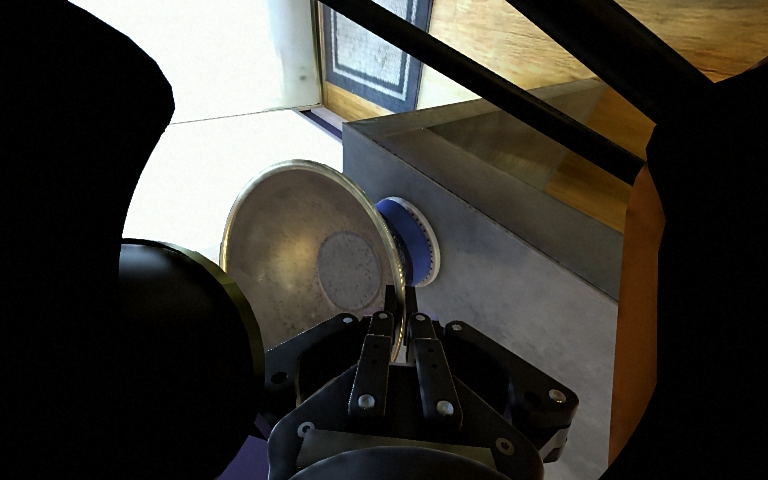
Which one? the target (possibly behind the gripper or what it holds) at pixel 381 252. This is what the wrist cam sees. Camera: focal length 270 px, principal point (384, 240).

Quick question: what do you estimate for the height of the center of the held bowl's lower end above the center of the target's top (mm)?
34.9
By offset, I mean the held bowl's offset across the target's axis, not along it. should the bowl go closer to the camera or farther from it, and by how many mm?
closer to the camera, 20.0 mm
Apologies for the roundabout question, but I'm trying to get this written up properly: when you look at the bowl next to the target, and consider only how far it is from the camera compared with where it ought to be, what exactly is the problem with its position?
It's too far from the camera
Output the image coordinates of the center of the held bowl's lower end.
(346, 269)
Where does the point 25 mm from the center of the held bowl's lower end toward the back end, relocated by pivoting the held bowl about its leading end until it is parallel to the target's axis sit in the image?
(325, 280)
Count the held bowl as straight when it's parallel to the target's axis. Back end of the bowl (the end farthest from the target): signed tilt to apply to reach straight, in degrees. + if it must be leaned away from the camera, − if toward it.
31°
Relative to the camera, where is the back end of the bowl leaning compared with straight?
Toward the camera
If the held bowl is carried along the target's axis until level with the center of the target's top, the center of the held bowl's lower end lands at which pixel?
(373, 255)
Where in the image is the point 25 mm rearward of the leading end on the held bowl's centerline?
(331, 273)
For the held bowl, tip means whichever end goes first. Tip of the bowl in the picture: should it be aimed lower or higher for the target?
higher
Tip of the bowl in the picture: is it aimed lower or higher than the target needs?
lower
